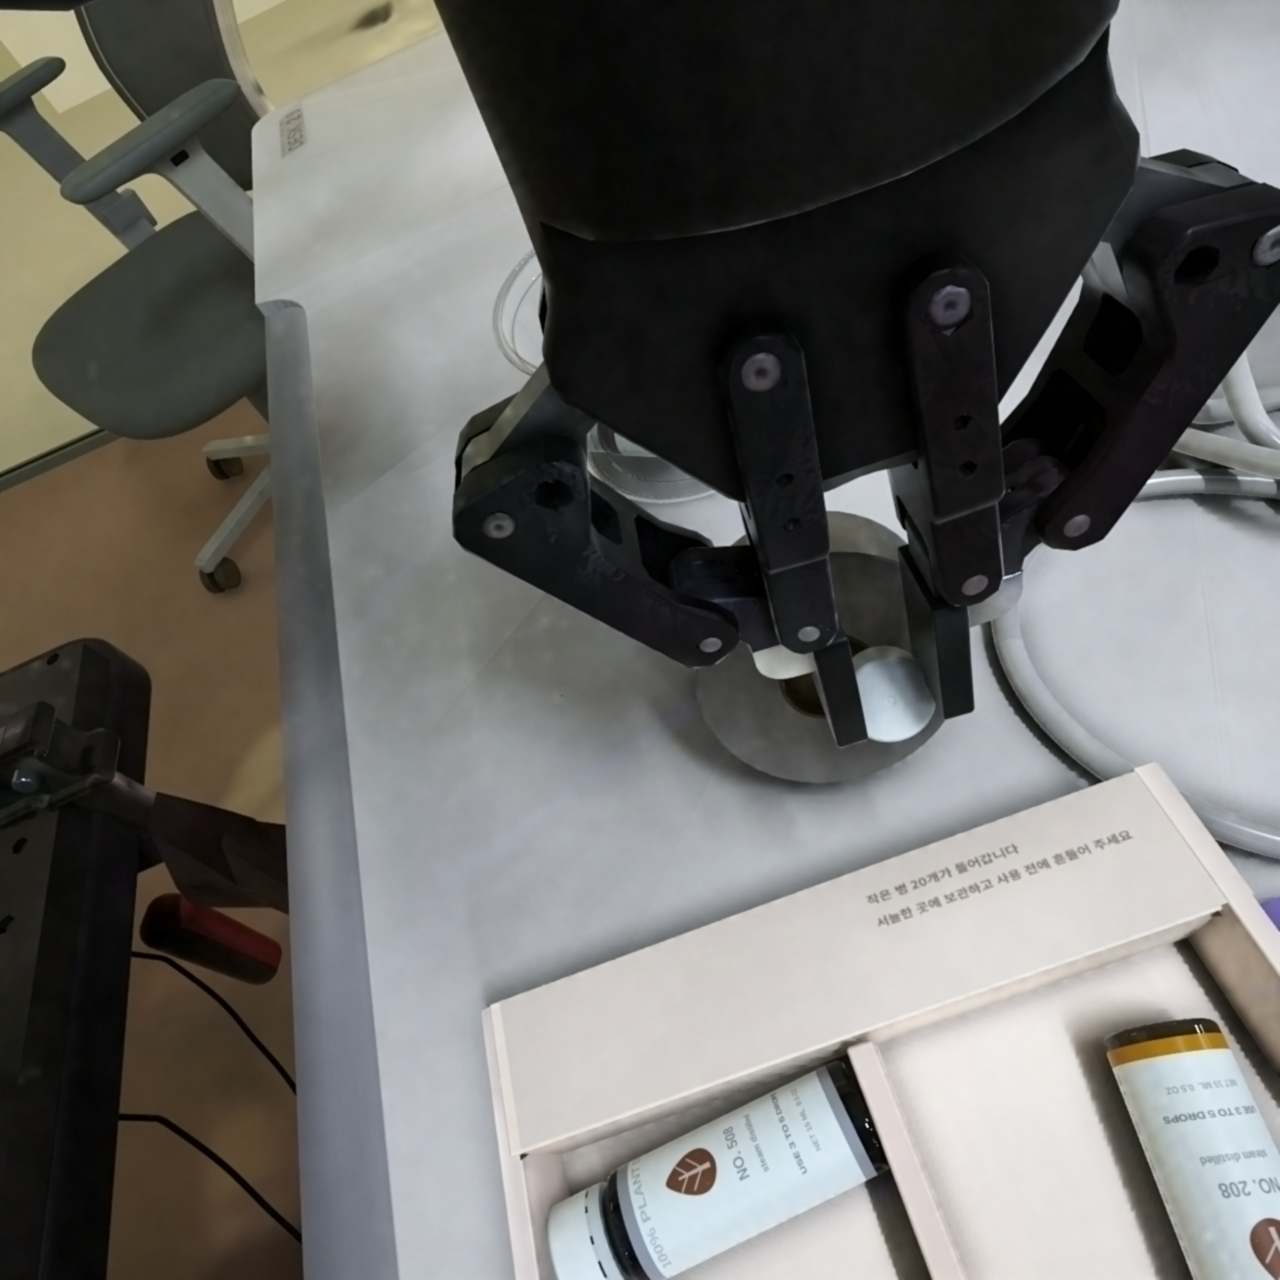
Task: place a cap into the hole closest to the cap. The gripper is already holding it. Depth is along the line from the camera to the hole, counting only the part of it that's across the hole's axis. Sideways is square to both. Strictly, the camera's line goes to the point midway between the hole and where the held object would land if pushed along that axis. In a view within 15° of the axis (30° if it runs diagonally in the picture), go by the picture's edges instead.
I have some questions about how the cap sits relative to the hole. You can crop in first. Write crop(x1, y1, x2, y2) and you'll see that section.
crop(710, 490, 1020, 800)
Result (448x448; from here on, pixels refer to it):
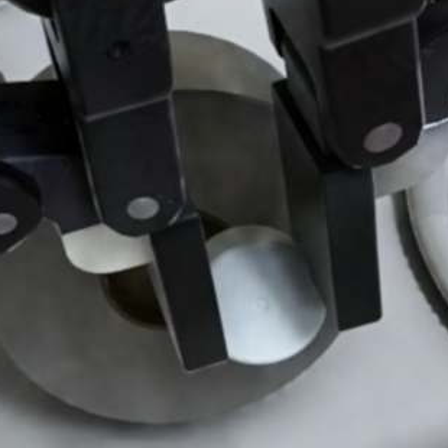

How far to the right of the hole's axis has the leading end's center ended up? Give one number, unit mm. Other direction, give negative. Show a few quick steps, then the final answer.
Leading end at (248, 286), hole at (172, 270)
Gap along the axis ≈ 14.5 mm
Pushed straight in, it lands at (231, 244)
Its miss has a component of 64.2 px to the right
Scale that way ≈ 5.57 px/mm
Offset = 64.2 / 5.57 = 11.5 mm
Answer: 11.5

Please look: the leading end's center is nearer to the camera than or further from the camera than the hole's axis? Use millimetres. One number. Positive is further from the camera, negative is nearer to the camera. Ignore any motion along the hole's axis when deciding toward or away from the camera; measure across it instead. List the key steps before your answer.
Leading end at (248, 286), hole at (172, 270)
Gap along the axis ≈ 14.5 mm
Pushed straight in, it lands at (231, 244)
Its miss has a component of 6.1 px nearer to the camera
Scale that way ≈ 4.61 px/mm
Offset = 6.1 / 4.61 = 1.3 mm
Answer: -1.3

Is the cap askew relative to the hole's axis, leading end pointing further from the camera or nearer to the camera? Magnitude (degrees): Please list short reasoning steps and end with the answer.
Leading end at (248, 286)
10 mm back along its center line: (261, 304)
If it were straight, that would be at (262, 318)
The difference has a component of 12.4 px nearer to the camera
At about 5.01 px/mm, that's 12.4 / 5.01 = 2.5 mm
Its tail end leans asin(2.5 / 10) = 14° that way, so its leading end points further from the camera
Answer: further, 14 degrees

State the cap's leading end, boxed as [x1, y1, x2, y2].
[184, 225, 313, 345]

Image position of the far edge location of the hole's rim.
(192, 322)

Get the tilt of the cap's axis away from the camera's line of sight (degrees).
21 degrees

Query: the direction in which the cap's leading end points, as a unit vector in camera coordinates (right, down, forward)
[0.08, -0.24, 0.97]

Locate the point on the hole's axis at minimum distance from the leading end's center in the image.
(186, 313)
